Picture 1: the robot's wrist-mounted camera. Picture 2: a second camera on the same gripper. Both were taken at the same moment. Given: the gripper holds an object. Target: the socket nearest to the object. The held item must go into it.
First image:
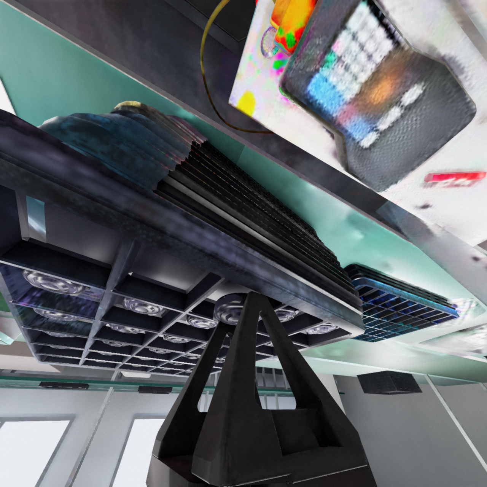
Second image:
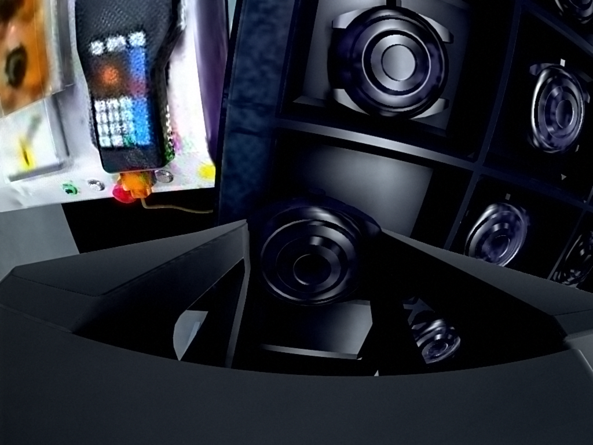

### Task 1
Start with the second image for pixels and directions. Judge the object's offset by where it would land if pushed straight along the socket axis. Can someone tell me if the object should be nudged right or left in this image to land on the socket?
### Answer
It should be nudged right.
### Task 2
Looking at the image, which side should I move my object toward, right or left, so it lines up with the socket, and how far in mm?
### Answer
Right, 17.2 mm
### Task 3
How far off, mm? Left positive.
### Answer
17.2 mm
